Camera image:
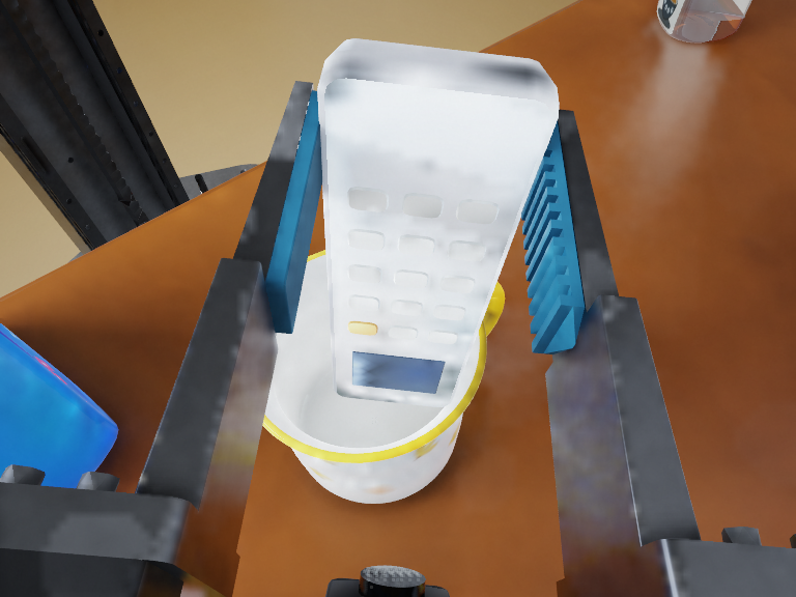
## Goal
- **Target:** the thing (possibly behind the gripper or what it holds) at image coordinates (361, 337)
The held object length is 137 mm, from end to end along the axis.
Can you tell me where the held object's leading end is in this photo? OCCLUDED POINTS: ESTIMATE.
(393, 390)
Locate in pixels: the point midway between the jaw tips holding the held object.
(430, 131)
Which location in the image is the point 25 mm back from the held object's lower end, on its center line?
(397, 359)
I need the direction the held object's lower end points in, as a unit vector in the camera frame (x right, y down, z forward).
[-0.07, 0.56, 0.82]
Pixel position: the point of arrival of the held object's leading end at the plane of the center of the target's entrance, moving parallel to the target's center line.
(393, 392)
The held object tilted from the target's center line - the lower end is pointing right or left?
Left
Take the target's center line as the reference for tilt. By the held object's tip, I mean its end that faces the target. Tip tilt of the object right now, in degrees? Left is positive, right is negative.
+6.3°
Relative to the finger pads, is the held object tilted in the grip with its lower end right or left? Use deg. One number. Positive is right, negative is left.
0.5
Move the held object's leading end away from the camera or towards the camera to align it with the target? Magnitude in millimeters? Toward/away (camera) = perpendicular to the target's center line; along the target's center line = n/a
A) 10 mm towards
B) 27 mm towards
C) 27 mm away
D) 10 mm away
C
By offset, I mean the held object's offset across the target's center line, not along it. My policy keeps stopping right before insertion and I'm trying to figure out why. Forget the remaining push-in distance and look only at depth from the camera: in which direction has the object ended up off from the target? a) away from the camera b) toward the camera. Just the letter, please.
b
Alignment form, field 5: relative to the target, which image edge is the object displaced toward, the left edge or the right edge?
Right edge
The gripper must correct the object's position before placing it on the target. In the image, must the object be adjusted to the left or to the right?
To the left
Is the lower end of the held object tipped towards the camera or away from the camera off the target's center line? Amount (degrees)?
1.3° away
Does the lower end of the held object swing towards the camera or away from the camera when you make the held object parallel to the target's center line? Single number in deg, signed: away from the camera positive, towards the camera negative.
-1.3
